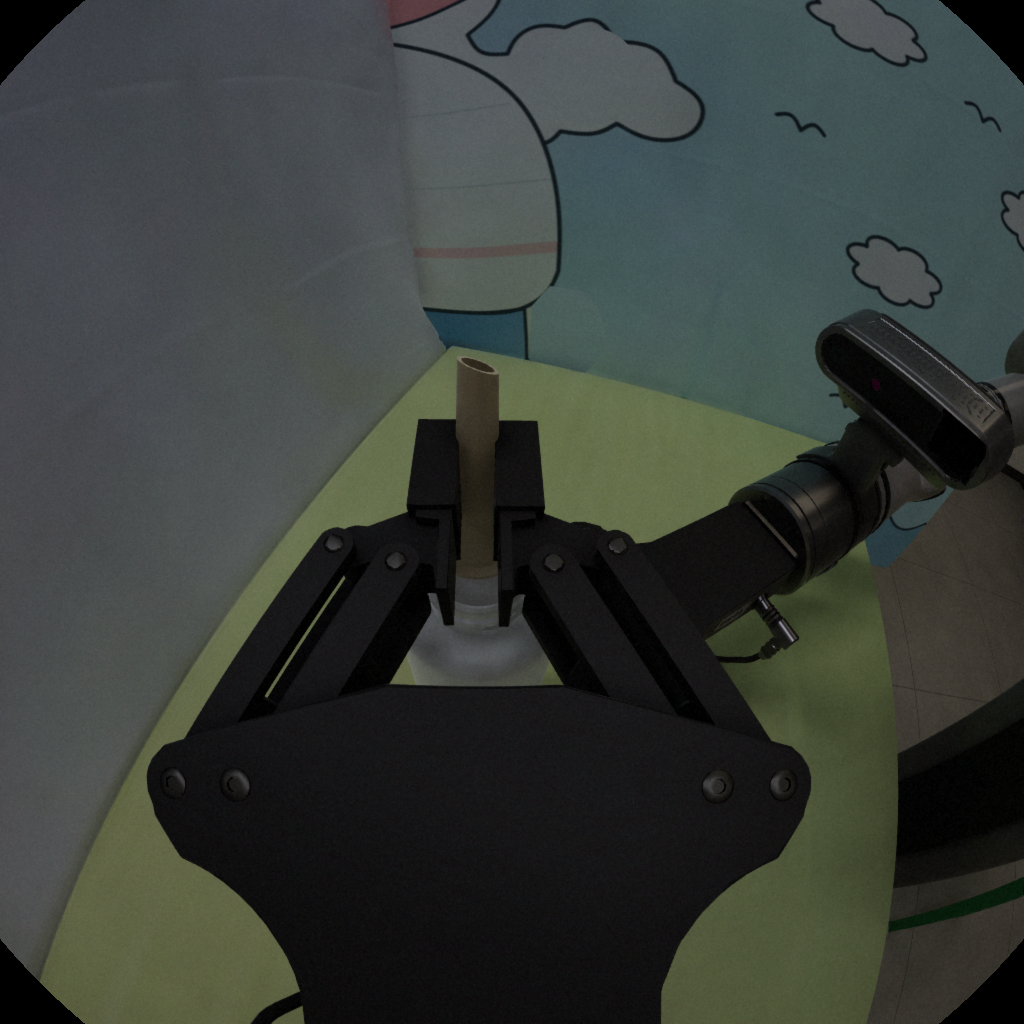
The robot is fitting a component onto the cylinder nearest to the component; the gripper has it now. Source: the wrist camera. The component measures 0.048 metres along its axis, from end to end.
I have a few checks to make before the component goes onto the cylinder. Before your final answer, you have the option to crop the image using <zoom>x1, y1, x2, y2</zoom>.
<zoom>230, 290, 650, 710</zoom>
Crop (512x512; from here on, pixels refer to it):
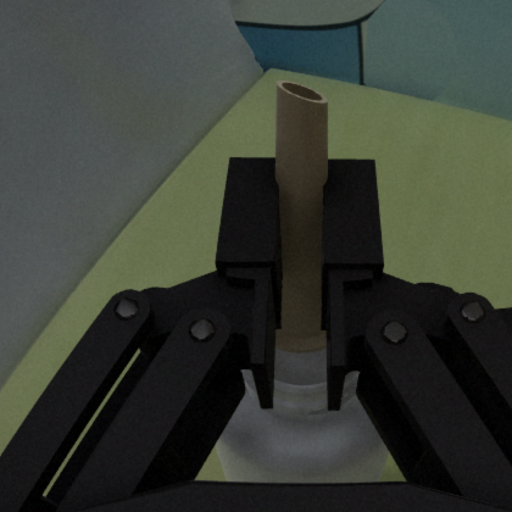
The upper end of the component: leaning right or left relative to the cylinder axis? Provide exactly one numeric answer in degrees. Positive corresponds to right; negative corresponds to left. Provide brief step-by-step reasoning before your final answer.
Lower end at [301, 303]
30 mm back along its center line: [301, 184]
If it were straight, that would be at [302, 176]
The difference has a component of 1.0 px left
At about 6.71 px/mm, that's 1.0 / 6.71 = 0.1 mm
Its upper end leans asin(0.1 / 30) = 0° that way
=> 0
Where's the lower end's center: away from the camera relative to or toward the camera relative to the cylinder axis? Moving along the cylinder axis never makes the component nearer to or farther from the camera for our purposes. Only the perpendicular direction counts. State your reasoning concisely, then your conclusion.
Lower end at [301, 303], cylinder at [303, 335]
Gap along the axis ≈ 1.2 mm
Pushed straight on, it lands at [301, 307]
Its miss has a component of 27.8 px away from the camera
Scale that way ≈ 4.26 px/mm
Offset = 27.8 / 4.26 = 6.5 mm
=> away
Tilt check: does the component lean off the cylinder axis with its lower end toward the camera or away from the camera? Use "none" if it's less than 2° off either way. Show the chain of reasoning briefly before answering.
If it were straight, the component would be seen about 39° from end-on
It's seen about 36° from end-on
Its upper end leans 39 - 36 = 3° toward the camera, so its lower end points away from the camera
=> away
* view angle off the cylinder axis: 36°
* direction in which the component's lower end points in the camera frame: [-0.06, 0.63, 0.78]
